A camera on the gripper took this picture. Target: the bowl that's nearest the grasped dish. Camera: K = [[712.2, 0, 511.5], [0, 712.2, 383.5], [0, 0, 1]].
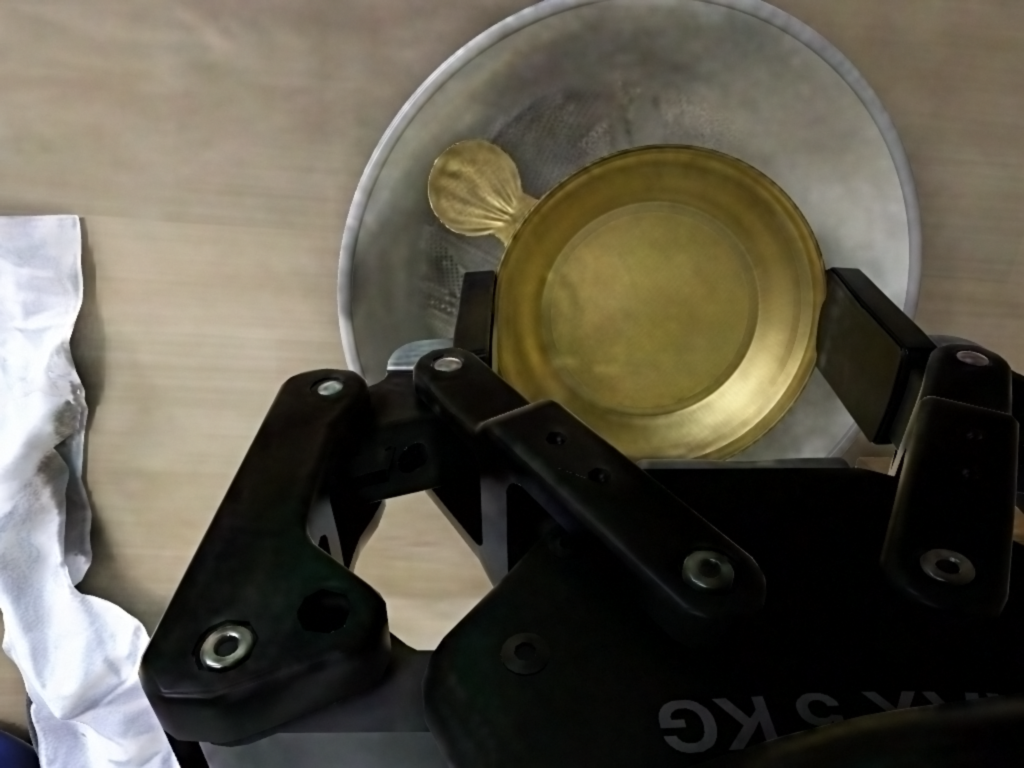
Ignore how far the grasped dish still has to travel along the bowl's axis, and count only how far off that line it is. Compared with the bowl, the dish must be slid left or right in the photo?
Left
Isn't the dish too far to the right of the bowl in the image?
Yes
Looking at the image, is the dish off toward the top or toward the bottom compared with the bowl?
It's off toward the top of the image.
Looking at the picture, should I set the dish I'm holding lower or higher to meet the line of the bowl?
lower
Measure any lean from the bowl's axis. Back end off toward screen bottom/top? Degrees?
Toward screen top, 4°
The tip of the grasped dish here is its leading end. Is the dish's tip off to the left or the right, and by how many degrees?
The right, 4°
